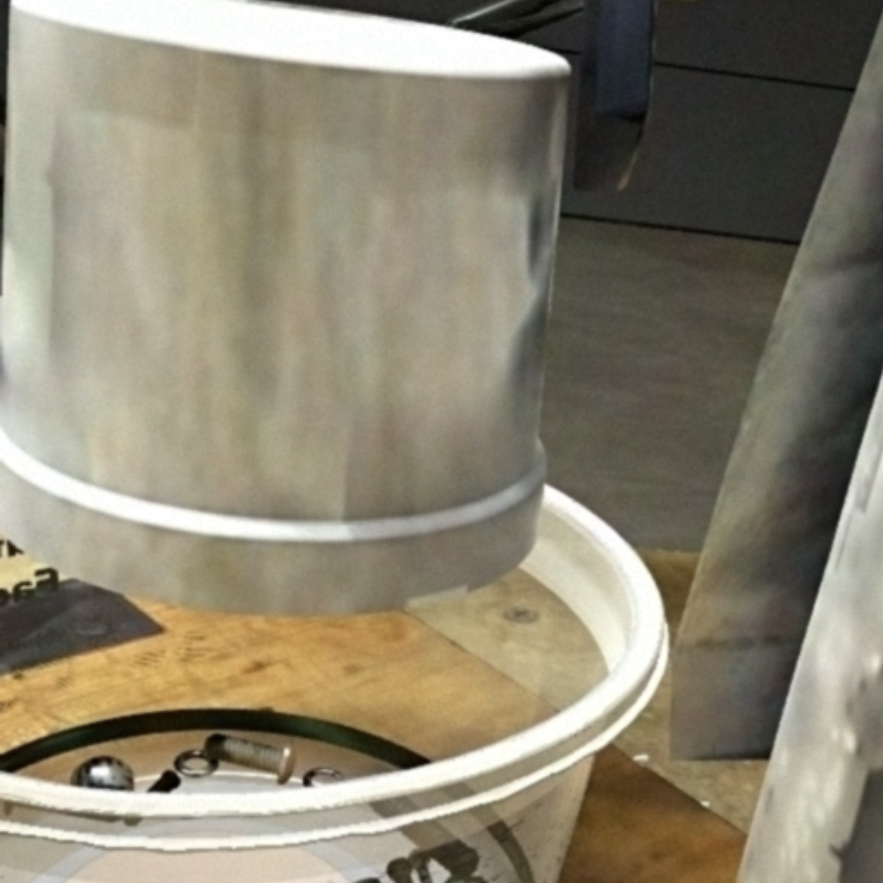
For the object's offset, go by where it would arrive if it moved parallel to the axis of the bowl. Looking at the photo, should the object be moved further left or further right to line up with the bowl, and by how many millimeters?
Further left, 4.9 mm
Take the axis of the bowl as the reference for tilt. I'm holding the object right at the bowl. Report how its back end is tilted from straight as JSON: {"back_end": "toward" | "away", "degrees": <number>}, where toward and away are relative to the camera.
{"back_end": "away", "degrees": 2.1}
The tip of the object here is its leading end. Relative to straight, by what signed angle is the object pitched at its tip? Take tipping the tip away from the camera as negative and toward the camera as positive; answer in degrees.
+2.1°
